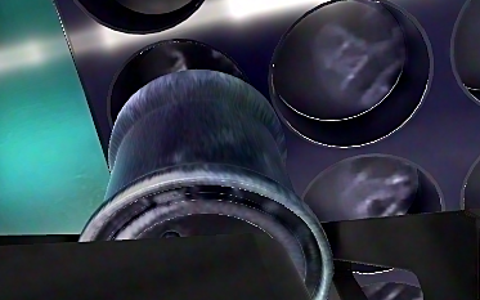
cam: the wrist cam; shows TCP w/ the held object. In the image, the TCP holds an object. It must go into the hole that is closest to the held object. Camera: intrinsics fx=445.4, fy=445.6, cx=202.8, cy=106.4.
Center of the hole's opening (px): (180, 111)
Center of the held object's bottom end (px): (197, 146)
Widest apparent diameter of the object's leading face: 169 px
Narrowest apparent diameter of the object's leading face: 144 px
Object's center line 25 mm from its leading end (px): (198, 182)
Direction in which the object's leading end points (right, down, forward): [-0.03, -0.45, 0.89]
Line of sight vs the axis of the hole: 22°
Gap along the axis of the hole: 41.9 mm
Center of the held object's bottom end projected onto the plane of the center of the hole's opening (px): (206, 112)
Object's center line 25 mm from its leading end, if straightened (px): (189, 174)

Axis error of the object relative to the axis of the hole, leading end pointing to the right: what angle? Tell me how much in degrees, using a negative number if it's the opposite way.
-9

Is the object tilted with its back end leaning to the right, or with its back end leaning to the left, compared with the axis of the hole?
Right

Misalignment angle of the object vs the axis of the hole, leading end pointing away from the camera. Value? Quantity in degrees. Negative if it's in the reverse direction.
-5

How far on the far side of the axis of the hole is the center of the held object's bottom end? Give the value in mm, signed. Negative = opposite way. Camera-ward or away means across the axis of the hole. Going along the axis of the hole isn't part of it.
-4.3

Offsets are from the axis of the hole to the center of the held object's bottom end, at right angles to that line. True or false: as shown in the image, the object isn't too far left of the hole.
True

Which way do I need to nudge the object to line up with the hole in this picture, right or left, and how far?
Left, 12.5 mm
